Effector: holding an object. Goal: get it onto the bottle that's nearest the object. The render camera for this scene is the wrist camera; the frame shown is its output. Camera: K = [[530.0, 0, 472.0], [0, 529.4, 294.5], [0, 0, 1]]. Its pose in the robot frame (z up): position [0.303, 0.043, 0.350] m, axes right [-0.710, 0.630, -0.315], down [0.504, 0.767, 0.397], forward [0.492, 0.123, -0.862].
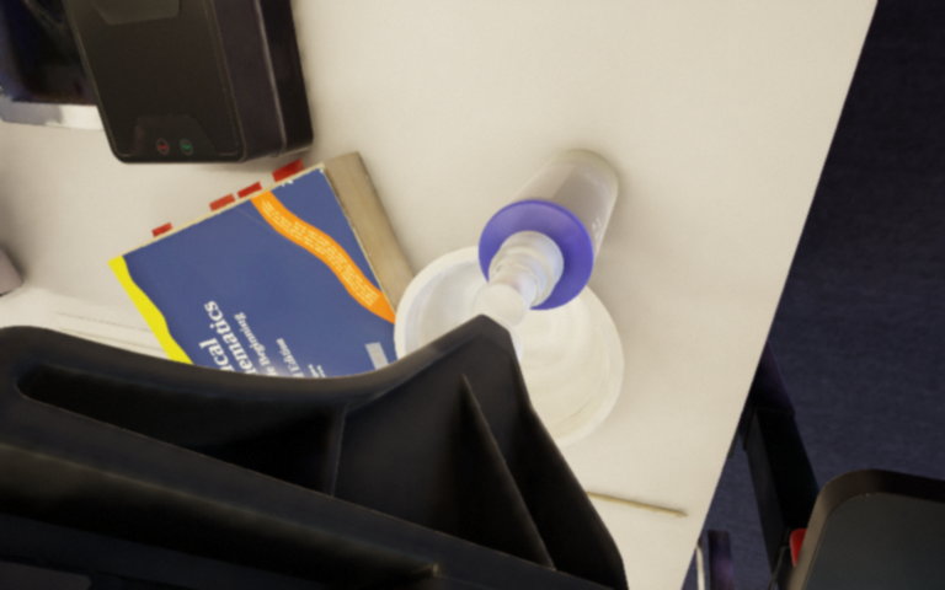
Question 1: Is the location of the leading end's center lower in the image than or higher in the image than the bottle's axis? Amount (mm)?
lower, 2.9 mm

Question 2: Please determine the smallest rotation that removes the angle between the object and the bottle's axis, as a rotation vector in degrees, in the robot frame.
[1, 0, 0]

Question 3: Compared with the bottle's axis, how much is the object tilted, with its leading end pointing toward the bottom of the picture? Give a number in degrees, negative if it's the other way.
-1

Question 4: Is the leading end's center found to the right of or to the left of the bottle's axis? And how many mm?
right, 1.8 mm

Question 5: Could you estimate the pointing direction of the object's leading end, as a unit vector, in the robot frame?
[0.00, -0.01, -1.00]

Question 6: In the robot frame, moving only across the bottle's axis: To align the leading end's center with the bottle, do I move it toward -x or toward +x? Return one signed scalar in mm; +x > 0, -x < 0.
-0.5
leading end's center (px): (489, 344)
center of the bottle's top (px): (501, 307)
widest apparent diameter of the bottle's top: 49 px
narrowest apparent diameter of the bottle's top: 42 px
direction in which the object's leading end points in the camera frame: [0.31, -0.41, 0.86]
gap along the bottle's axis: 21.6 mm
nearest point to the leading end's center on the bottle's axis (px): (483, 335)
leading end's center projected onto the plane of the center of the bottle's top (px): (506, 315)
